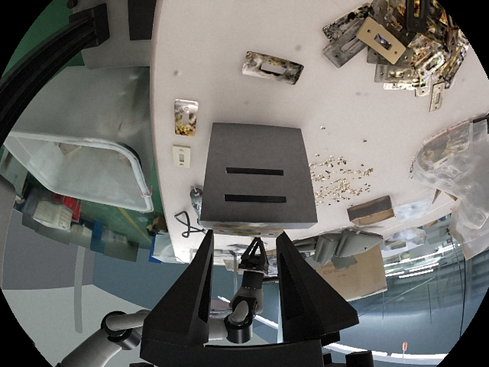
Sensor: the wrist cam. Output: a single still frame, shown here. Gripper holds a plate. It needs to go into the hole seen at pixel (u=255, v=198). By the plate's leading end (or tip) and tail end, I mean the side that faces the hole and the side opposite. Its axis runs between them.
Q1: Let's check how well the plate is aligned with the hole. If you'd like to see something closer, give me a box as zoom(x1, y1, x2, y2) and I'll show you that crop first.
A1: zoom(170, 170, 330, 330)
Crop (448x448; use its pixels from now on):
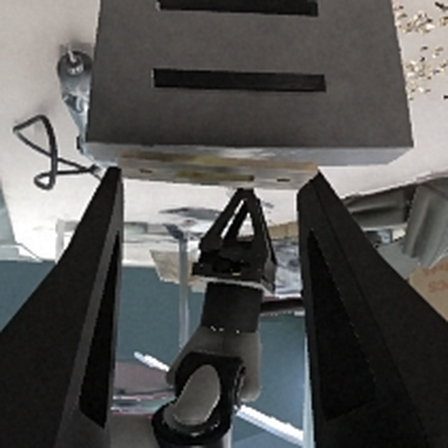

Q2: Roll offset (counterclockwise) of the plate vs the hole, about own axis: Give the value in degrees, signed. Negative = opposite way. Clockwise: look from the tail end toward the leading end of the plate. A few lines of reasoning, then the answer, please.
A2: Across its leading end, its midline runs from (123, 174) to (300, 186)
Matched to the hole, that would run from (123, 179) to (300, 182)
So it's rolled about 3° clockwise
=> -3

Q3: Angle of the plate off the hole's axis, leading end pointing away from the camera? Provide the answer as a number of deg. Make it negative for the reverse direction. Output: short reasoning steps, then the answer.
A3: If it were straight, the plate would be seen about 12° from end-on
It's seen about 14° from end-on
Its tail end leans 14 - 12 = 2° away from the camera, so its leading end points towards the camera
=> -2

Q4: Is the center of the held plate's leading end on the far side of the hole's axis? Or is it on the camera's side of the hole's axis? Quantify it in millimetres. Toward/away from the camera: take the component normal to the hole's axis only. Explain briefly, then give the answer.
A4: Leading end at (212, 182), hole at (240, 81)
Gap along the axis ≈ 2.5 mm
Pushed straight in, it lands at (211, 184)
Its miss has a component of 107.2 px towards the camera
Scale that way ≈ 3.5 px/mm
Offset = 107.2 / 3.5 = 30.6 mm
=> Camera's side, 30.6 mm

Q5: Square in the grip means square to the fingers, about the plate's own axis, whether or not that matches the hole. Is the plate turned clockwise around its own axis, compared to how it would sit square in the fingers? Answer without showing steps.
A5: Yes
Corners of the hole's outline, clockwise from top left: (153, 68), (324, 74), (326, 92), (152, 87)
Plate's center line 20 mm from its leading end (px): (217, 161)
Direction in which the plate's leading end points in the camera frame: [-0.05, 0.49, 0.87]
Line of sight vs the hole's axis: 24 deg
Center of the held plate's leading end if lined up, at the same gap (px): (241, 77)
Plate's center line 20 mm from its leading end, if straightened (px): (219, 165)
